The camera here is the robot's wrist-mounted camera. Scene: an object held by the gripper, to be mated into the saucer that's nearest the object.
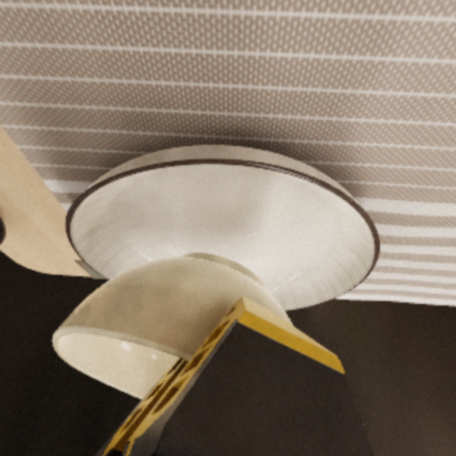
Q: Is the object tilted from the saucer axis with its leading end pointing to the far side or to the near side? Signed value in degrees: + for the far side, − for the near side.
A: +7.3
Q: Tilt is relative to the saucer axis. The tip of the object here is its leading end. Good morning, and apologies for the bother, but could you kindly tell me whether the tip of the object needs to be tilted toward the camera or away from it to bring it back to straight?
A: Toward
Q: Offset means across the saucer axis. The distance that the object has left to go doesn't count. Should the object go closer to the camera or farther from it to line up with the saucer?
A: Farther
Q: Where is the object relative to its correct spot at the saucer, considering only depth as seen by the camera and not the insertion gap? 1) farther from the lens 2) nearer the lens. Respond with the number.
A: 2
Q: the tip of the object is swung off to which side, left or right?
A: right
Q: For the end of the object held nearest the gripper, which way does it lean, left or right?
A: left
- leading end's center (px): [219, 282]
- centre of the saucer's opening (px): [220, 265]
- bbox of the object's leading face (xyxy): [174, 250, 267, 308]
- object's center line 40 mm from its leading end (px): [196, 345]
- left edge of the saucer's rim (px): [80, 251]
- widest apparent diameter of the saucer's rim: 296 px
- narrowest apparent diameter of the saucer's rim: 144 px
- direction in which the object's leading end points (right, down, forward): [0.30, -0.79, 0.53]
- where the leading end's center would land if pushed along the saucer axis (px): [222, 258]
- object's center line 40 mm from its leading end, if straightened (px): [213, 351]
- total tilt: 14.9 degrees
